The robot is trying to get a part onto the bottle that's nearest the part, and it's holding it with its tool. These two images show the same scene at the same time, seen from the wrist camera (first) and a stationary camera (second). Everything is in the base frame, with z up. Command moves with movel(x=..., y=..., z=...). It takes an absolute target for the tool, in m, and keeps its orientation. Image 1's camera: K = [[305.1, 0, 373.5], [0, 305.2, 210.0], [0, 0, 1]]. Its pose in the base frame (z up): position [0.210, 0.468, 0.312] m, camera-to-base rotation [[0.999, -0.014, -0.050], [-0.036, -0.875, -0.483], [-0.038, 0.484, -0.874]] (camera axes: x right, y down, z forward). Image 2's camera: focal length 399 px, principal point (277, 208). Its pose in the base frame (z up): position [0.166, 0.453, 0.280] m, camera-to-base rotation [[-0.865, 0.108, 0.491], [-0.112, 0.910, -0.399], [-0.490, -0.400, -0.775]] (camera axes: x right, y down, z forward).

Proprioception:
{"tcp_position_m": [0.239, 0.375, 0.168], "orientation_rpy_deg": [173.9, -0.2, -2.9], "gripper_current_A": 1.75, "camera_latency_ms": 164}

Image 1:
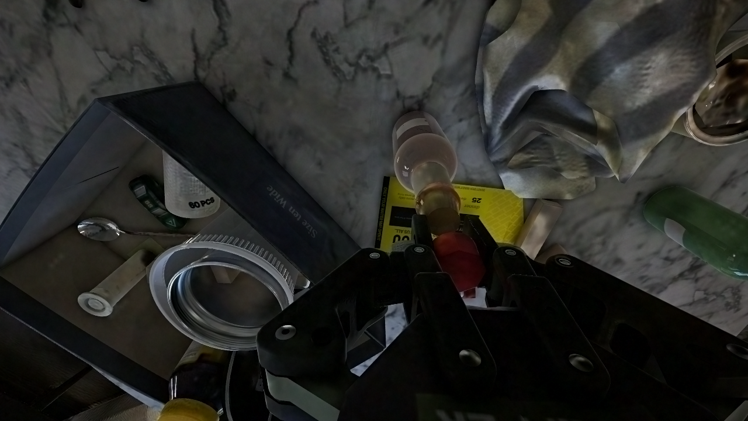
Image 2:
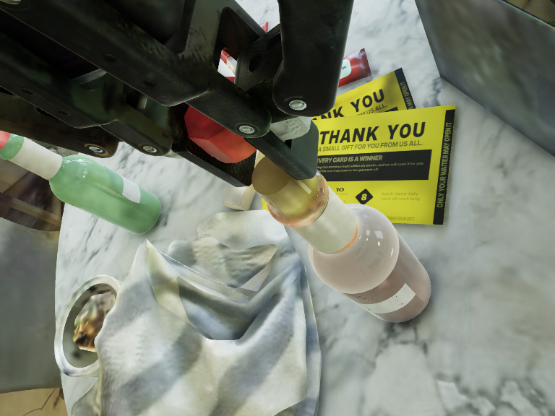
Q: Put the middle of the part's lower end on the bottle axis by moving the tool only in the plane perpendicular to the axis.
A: movel(x=0.238, y=0.380, z=0.168)
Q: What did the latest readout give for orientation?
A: [173.9, -0.2, -2.9]
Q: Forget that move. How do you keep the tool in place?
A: movel(x=0.239, y=0.375, z=0.168)
